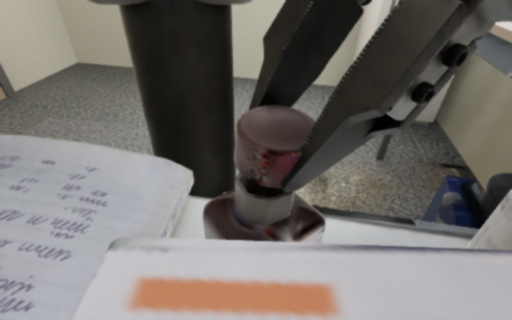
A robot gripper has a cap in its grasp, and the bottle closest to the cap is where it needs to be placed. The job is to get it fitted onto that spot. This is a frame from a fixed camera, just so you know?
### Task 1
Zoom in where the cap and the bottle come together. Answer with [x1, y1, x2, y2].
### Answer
[210, 90, 350, 230]
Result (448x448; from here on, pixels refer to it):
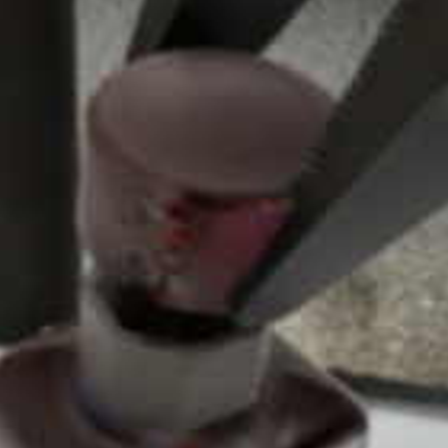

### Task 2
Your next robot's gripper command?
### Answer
Swing the cap's rear end 5° left and 4° to the far side, pivoting on its bottom. Shift the cap 0.20 cm left and 0.16 cm to the near side. Then slide it straight on.

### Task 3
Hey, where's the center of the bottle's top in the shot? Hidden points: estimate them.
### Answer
[179, 284]

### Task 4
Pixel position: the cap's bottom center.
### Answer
[201, 226]

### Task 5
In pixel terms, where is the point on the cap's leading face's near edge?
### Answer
[195, 317]

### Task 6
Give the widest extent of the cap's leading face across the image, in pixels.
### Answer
251 px

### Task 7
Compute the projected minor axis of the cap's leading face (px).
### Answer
162 px

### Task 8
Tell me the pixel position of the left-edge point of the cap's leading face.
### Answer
[76, 210]

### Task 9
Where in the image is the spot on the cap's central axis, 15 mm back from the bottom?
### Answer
[222, 113]

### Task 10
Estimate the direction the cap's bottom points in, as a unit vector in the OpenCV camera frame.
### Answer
[-0.10, 0.75, 0.65]

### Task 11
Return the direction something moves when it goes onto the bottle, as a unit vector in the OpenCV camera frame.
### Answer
[-0.03, 0.80, 0.60]

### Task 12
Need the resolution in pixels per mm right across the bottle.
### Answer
8.9

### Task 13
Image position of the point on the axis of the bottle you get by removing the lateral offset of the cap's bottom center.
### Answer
[182, 234]

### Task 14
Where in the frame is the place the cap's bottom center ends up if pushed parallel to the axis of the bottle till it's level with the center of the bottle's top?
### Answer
[197, 276]
